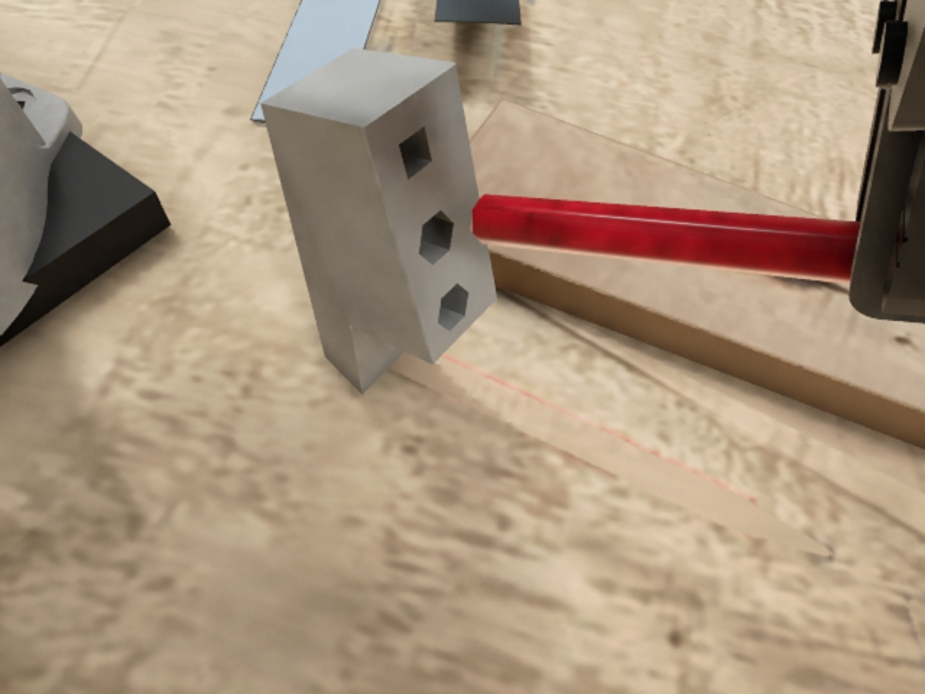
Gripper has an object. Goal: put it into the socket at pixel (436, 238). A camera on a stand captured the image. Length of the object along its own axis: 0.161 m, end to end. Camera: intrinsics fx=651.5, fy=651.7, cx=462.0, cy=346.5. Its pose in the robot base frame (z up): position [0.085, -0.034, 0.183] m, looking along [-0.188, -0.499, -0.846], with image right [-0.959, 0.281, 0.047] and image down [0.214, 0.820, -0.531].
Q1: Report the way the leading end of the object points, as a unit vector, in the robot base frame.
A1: [0.74, -0.60, -0.31]
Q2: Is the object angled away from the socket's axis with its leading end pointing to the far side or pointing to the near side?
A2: Near side
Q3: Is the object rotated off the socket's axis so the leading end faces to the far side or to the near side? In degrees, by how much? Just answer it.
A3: 9.1 deg to the near side
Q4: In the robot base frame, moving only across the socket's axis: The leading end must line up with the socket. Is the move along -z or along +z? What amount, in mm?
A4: 7.2 mm -z
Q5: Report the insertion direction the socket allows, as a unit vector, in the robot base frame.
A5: [0.57, -0.76, -0.30]
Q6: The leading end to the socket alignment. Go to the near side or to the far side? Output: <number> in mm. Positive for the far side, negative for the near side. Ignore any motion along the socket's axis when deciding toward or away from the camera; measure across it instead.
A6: 4.4
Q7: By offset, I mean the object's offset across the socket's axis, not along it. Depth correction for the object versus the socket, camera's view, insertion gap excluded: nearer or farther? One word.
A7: farther
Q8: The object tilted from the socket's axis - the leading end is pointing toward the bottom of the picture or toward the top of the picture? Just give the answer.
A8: Down
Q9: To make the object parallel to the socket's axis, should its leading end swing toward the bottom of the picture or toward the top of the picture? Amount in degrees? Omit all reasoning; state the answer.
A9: 10.3 deg up
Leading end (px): x=478, y=218
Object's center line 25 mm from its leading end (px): x=602, y=230
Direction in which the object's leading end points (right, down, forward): [-0.89, -0.17, 0.42]
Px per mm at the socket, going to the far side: 2.8
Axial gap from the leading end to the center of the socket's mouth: 12.0 mm
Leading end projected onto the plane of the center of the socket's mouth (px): x=433, y=205
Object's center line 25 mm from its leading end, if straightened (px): x=589, y=252
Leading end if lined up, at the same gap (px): x=480, y=252
